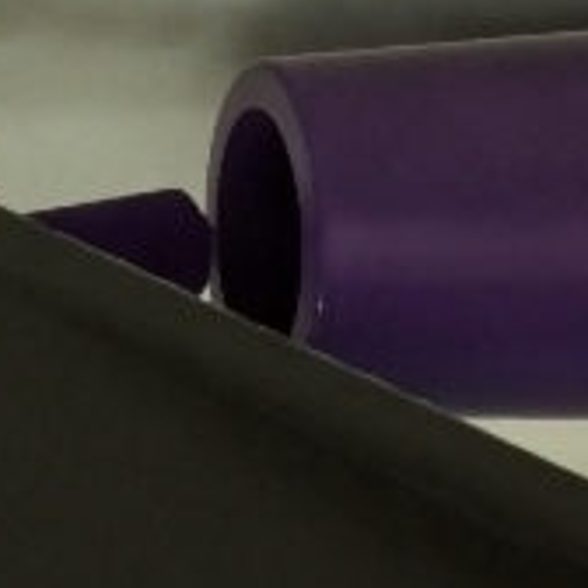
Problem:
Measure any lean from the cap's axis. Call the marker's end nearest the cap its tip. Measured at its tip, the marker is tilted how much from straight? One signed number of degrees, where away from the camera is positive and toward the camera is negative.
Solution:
+12.6°
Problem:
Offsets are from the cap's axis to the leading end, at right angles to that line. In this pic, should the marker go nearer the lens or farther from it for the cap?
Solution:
Nearer
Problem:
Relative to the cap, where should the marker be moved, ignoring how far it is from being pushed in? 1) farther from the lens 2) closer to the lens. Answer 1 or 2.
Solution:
2
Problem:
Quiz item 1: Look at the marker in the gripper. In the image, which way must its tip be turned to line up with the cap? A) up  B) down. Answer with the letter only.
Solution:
B
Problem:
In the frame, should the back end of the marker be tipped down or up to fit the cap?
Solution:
up
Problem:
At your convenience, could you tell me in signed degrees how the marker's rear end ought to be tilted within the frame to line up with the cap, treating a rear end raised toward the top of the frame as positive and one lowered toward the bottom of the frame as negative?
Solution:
+7.3°
